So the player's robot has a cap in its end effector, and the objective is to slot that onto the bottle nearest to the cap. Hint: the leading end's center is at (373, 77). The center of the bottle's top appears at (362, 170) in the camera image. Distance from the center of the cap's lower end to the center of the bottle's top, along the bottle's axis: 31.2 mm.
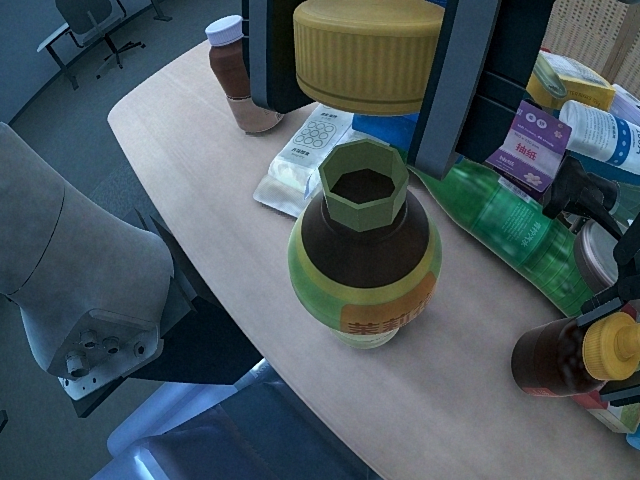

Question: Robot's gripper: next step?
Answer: Swing the cap's top 4 degrees to the left and 7 degrees toward the viewer, pivoting on its leading end. Shift the cap 3.4 mm to the left. Then push it straight on.

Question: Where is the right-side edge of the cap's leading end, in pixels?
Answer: (446, 84)

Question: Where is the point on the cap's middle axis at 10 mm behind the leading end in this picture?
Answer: (375, 34)

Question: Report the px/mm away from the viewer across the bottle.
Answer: 2.7

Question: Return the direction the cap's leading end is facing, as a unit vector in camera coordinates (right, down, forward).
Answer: [0.07, 0.54, 0.84]

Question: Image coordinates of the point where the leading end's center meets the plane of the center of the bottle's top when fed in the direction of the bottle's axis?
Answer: (374, 169)
